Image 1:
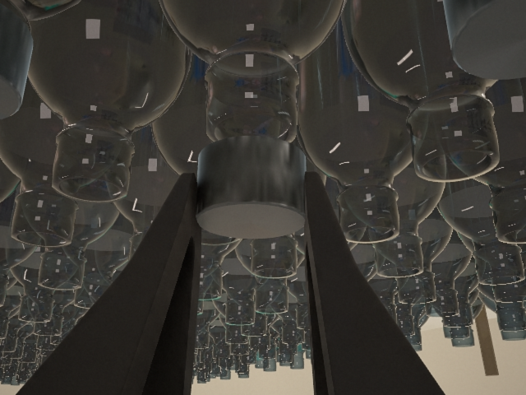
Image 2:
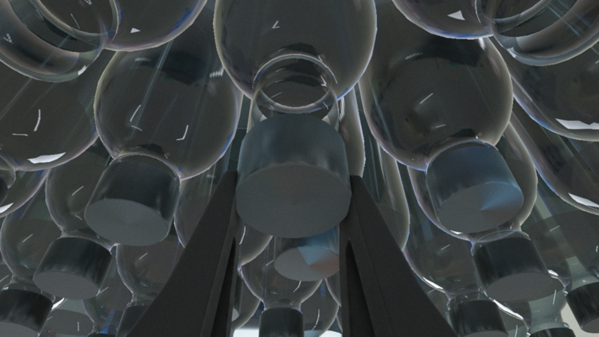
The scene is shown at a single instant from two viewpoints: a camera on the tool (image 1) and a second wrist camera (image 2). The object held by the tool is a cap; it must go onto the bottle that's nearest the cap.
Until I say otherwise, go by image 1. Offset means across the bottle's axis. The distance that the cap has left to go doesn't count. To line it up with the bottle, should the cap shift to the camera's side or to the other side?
the other side
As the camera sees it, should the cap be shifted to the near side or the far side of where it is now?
the far side
